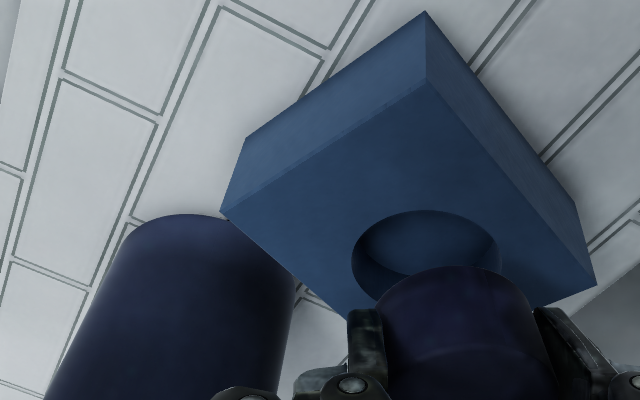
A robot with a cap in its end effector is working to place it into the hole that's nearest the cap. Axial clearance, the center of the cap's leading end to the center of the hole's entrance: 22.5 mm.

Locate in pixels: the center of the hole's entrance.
x=425, y=266
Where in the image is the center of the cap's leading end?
x=448, y=325
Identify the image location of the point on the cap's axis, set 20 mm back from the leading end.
x=461, y=386
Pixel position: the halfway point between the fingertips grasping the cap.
x=452, y=340
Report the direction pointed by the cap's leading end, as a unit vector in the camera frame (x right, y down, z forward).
[0.01, -0.56, 0.83]
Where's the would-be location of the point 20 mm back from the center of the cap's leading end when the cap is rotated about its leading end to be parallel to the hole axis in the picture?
x=451, y=391
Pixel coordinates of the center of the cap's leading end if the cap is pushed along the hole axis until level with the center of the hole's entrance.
x=446, y=264
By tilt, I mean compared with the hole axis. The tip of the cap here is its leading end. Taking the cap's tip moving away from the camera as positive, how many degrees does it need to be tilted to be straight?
-5°
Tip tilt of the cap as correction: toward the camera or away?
As correction, the tip should be tilted 5° toward the camera.
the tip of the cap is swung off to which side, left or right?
left
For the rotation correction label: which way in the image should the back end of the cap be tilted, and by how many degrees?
Left, 7°
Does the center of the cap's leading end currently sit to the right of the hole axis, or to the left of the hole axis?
right
